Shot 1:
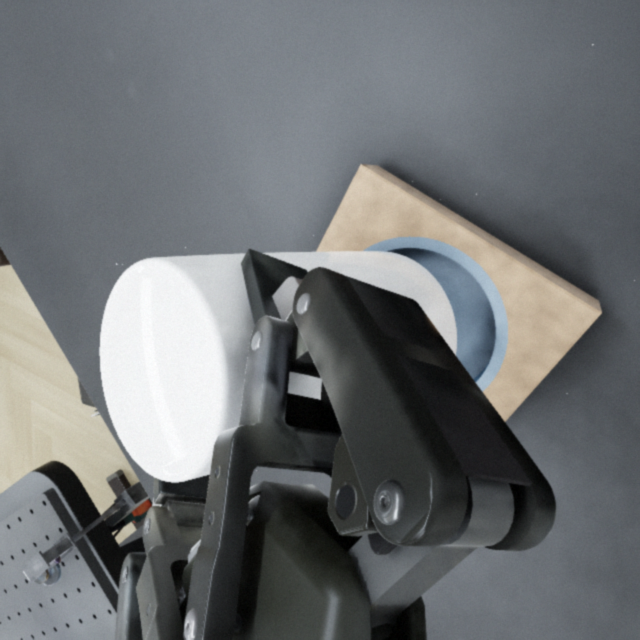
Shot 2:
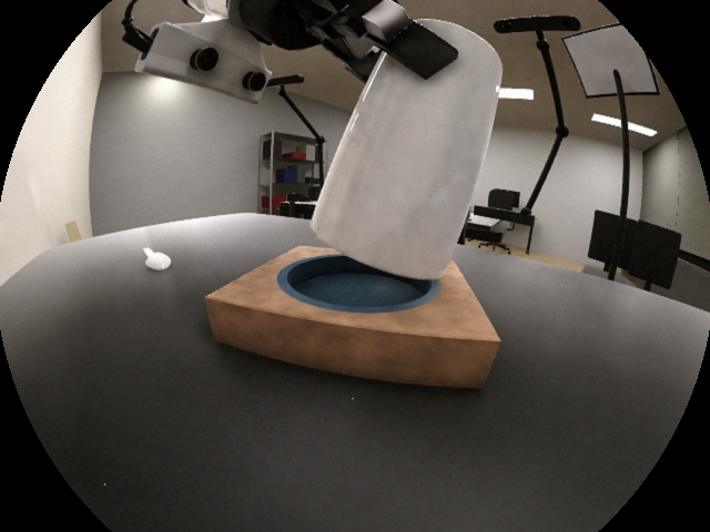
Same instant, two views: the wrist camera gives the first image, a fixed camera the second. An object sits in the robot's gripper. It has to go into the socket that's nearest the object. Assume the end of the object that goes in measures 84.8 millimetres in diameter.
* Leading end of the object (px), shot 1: (379, 335)
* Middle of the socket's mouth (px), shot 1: (410, 329)
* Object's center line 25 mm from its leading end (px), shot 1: (350, 339)
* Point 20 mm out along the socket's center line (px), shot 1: (398, 340)
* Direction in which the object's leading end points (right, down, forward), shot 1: [0.64, -0.06, 0.77]
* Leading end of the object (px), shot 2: (378, 245)
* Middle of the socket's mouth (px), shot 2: (359, 274)
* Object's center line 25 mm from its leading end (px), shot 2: (393, 205)
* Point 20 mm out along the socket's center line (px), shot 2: (361, 242)
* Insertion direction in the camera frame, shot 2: [-0.05, 0.95, 0.30]
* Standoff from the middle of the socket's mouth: 18 mm
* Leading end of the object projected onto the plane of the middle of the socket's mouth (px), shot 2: (376, 273)
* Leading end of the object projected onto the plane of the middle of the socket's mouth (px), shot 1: (390, 326)

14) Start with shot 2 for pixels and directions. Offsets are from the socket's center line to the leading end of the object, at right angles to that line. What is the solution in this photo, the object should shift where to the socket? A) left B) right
A

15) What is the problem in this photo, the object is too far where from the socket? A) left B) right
B

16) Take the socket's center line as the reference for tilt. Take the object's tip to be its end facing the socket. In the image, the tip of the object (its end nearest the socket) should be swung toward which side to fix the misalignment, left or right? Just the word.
right

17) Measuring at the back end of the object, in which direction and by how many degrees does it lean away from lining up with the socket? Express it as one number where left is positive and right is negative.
-16°

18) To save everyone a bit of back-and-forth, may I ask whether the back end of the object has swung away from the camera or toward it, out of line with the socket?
Toward

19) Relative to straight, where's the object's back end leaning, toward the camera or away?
It's leaning toward the camera.

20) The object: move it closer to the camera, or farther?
Closer
